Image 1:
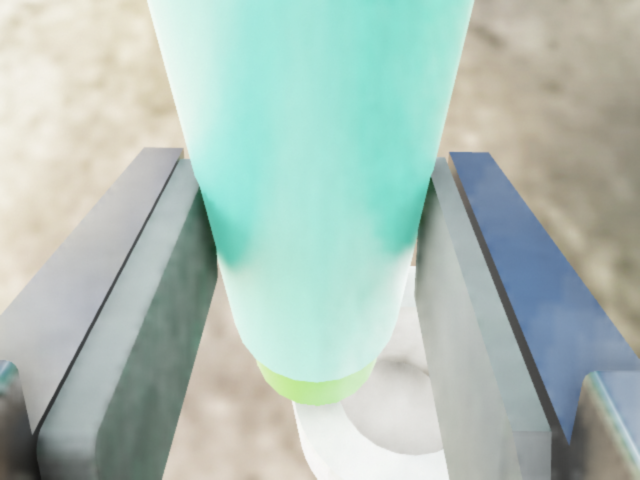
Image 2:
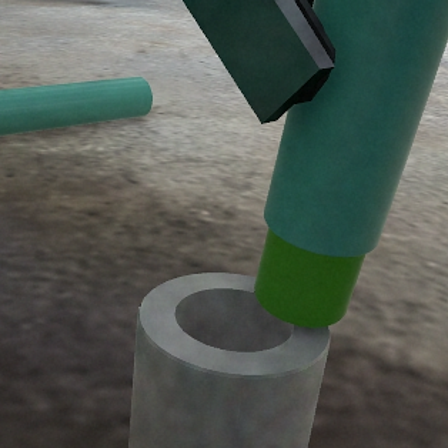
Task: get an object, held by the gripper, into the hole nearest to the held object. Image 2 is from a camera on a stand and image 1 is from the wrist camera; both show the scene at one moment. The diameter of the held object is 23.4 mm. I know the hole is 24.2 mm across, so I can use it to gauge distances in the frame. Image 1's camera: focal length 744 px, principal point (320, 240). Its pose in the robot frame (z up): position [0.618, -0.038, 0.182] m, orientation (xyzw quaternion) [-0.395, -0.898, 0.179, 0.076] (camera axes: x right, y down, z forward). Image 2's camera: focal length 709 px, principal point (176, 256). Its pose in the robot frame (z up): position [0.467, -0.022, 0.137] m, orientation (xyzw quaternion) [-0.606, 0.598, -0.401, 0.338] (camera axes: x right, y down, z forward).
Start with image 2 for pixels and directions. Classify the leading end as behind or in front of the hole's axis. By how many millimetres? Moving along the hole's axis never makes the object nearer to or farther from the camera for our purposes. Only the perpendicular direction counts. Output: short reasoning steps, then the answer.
Image 2: leading end at (299, 300), hole at (234, 317)
Image 1: leading end at (316, 347), hole at (410, 378)
Let g be the gap along the axis, d the offset away from image 2's camera, and s the offset to the right in image 2
s ≈ 12.6 mm
In image 2 it looks 5.6 mm out along the axis: 0.86 g + 0.52 d - 0.03 s = 5.6
In image 1 it looks -2.9 mm out along the axis: 0.24 g - 0.87 d + 0.44 s = -2.9
Solving: g = 0.9 mm, d = 10.0 mm
=> behind, 10.0 mm

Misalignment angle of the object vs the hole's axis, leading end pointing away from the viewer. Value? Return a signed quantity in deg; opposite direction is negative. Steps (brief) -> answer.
If it were straight, the object would be seen about 61° from end-on
It's seen about 58° from end-on
Its back end leans 61 - 58 = 3° toward the viewer, so its leading end points away from the viewer
=> +3

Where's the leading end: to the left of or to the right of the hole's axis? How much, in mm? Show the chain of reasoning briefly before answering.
Leading end at (299, 300), hole at (234, 317)
Gap along the axis ≈ 1.0 mm
Pushed straight in, it lands at (298, 304)
Its miss has a component of 61.4 px to the right
Scale that way ≈ 4.86 px/mm
Offset = 61.4 / 4.86 = 12.6 mm
=> right, 12.6 mm

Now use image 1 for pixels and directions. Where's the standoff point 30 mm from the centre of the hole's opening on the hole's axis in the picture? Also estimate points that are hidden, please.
(437, 327)

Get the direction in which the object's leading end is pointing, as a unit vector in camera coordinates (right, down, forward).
[0.00, 0.47, 0.88]

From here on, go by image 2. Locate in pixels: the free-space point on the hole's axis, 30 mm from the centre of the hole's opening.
(253, 179)

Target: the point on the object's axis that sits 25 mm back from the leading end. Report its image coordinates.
(329, 195)

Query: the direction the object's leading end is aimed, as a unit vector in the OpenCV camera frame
[-0.15, 0.85, 0.51]

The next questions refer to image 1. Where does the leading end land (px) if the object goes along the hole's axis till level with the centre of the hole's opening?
(316, 348)

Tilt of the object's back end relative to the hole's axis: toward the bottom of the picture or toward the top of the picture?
up

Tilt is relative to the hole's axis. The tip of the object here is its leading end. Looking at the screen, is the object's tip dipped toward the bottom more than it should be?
Yes
